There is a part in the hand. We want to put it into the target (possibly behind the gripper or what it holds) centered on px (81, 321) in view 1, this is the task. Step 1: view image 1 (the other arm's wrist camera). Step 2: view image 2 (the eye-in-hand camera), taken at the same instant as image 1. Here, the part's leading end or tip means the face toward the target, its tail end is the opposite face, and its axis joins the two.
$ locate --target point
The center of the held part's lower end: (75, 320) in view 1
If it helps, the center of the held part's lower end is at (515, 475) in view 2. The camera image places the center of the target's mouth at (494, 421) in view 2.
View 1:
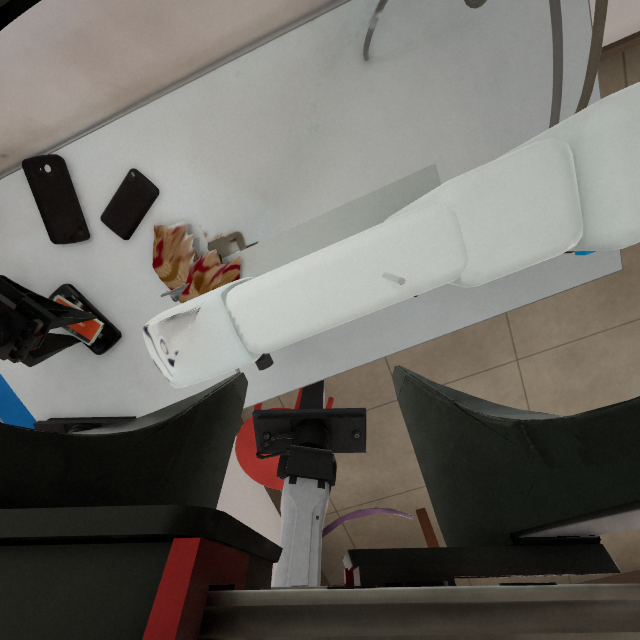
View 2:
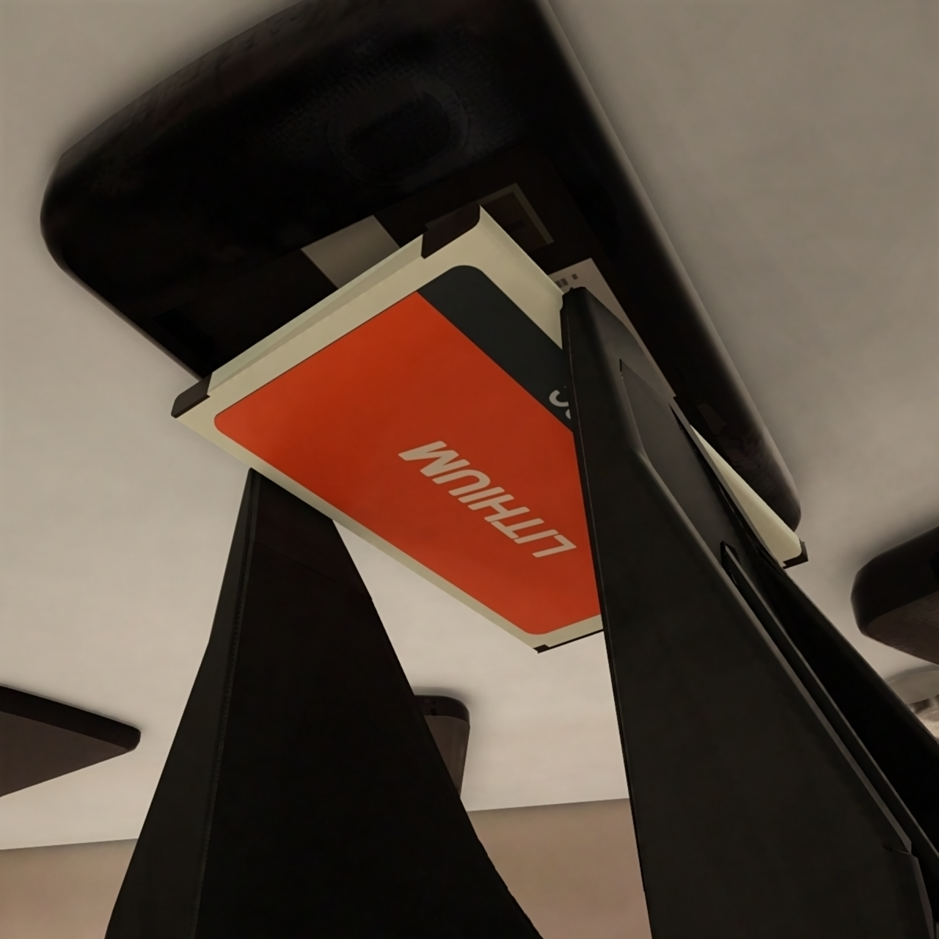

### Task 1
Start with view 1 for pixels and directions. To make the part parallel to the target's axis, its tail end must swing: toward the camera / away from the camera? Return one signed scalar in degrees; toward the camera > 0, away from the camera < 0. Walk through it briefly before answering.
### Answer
Leading end at (75, 320)
10 mm back along its center line: (70, 322)
If it were straight, that would be at (69, 321)
The difference has a component of 0.3 px toward the camera
At about 0.51 px/mm, that's 0.3 / 0.51 = 0.6 mm
Its tail end leans asin(0.6 / 10) = 3° that way, so its leading end points away from the camera
=> -3
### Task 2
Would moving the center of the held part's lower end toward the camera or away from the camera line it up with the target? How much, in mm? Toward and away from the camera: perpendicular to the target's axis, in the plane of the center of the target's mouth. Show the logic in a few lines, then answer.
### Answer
View 1: leading end at (75, 320), target at (81, 321)
View 2: leading end at (515, 475), target at (494, 421)
Let g be the gap along the axis, d the offset away from view 1's camera, and s the offset downward in view 1
s ≈ -4.8 mm
In view 1 it looks 6.9 mm out along the axis: 0.74 g + 0.67 d = 6.9
In view 2 it looks 2.8 mm across the axis (right is positive): 1.0 d - 0.02 s = 2.8
Solving: g = 6.9 mm, d = 2.7 mm
=> toward, 2.7 mm
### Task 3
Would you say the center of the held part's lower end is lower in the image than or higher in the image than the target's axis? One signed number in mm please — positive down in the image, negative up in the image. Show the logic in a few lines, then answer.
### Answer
Leading end at (75, 320), target at (81, 321)
Gap along the axis ≈ 6.9 mm
Pushed straight in, it lands at (78, 319)
Its miss has a component of 2.8 px up in the image
Scale that way ≈ 0.58 px/mm
Offset = 2.8 / 0.58 = 4.8 mm
=> -4.8
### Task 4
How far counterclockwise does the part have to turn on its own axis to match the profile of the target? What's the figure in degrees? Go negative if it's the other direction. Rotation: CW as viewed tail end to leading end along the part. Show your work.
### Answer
Across its leading end, its midline runs from (50, 305) to (98, 334)
Matched to the target, that would run from (53, 302) to (96, 337)
So it's rolled about 10° counterclockwise
=> -10
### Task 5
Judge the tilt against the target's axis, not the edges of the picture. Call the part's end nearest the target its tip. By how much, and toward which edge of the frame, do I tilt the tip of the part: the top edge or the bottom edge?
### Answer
4° toward the bottom edge
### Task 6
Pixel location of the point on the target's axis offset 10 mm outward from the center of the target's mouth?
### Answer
(76, 323)
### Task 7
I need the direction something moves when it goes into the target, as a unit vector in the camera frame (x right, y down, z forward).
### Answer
[0.03, -0.26, 0.97]
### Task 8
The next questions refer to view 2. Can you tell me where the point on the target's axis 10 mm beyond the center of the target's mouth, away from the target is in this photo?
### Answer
(497, 475)
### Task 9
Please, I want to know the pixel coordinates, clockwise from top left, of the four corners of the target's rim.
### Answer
(147, 317), (538, 133), (755, 500), (469, 581)
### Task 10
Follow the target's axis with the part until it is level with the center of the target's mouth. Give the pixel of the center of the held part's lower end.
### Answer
(512, 438)
